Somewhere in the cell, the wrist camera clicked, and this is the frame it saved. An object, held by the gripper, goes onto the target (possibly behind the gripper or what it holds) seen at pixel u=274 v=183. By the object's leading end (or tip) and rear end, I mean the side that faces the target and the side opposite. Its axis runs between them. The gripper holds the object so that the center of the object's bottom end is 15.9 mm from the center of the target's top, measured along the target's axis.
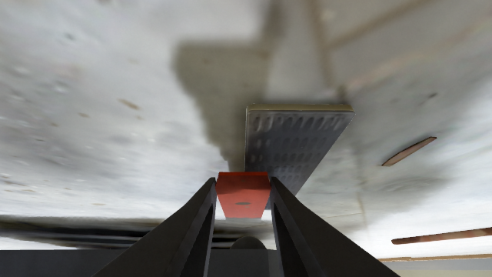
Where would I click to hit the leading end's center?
[243, 201]

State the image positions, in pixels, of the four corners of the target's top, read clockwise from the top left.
[245, 110], [359, 111], [285, 209], [243, 210]

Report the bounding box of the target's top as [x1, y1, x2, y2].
[243, 110, 359, 210]

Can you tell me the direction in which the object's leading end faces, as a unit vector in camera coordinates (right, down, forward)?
[0.00, -0.82, 0.58]

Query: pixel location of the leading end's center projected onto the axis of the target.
[276, 202]

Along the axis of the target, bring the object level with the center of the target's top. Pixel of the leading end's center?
[243, 181]

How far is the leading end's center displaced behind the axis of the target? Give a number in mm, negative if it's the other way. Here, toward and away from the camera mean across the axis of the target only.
-6.9

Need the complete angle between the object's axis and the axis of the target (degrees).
1
